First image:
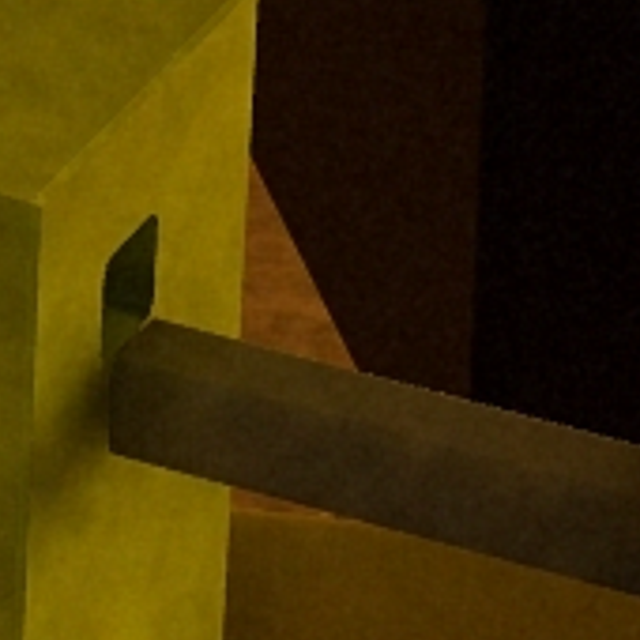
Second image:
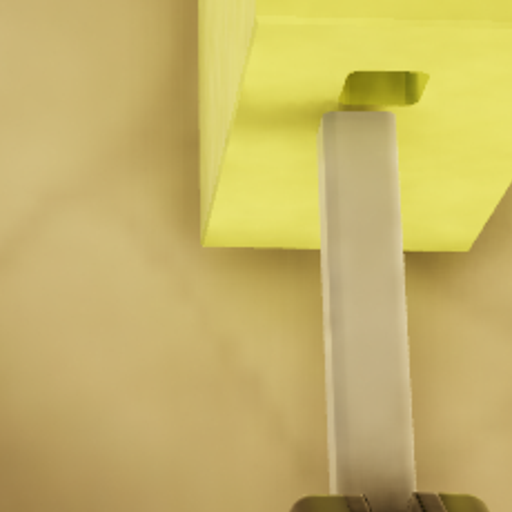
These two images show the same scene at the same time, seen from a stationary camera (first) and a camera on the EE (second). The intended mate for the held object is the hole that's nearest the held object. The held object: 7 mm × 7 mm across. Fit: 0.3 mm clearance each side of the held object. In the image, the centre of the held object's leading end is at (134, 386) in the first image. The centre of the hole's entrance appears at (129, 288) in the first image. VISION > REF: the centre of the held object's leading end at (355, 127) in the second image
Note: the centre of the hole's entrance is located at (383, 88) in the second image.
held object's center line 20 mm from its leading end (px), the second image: (364, 323)

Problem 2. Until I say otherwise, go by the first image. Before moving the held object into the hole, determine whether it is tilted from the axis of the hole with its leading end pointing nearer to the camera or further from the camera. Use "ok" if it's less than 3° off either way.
ok
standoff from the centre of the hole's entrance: 1.5 mm
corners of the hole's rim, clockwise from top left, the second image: (348, 70), (432, 72), (416, 106), (336, 104)

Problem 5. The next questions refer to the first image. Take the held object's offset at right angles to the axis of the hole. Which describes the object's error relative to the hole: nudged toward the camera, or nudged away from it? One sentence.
It's nudged away from the camera.

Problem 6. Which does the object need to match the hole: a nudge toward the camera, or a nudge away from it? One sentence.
It needs a nudge toward the camera.
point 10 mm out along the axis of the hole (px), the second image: (387, 188)
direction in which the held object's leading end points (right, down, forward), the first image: [-0.89, -0.25, 0.38]
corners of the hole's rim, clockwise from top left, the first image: (158, 206), (153, 312), (99, 370), (104, 263)
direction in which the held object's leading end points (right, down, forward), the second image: [0.01, -0.94, 0.35]
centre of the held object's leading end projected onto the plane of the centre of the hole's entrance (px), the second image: (355, 113)

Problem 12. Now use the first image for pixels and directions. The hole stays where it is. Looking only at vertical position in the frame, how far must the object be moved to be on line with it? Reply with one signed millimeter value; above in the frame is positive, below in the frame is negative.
+5.7 mm

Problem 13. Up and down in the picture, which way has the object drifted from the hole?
Down
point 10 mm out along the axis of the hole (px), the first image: (276, 330)
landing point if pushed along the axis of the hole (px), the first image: (112, 379)
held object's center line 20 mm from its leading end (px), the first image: (431, 465)
